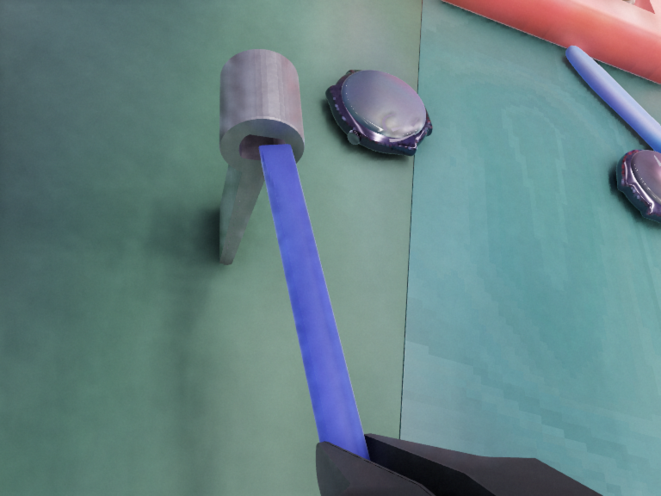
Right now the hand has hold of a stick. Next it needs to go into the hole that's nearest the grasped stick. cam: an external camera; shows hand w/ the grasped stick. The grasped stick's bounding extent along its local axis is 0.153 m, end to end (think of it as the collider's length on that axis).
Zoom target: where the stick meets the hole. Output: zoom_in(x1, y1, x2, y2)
zoom_in(190, 60, 360, 230)
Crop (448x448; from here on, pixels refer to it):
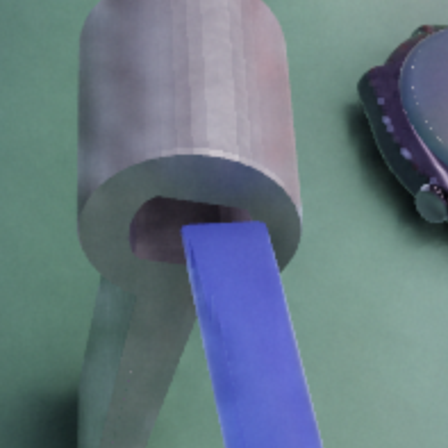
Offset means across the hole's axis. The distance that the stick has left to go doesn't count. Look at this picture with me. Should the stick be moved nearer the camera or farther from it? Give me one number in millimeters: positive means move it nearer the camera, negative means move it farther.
-4.4 mm
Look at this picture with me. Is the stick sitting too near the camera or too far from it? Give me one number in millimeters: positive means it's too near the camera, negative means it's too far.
+4.4 mm
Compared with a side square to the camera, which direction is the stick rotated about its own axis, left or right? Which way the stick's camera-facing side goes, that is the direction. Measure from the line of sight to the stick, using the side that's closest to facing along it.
right
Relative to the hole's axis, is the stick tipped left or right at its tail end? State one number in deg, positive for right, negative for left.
7
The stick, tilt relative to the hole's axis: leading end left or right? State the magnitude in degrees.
7° left
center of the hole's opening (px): (191, 234)
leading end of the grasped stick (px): (222, 225)
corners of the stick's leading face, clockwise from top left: (180, 222), (265, 218), (264, 227), (179, 231)
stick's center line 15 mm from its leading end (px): (250, 346)
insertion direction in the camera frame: [-0.10, -0.85, 0.52]
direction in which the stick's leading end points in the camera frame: [-0.22, -0.83, 0.51]
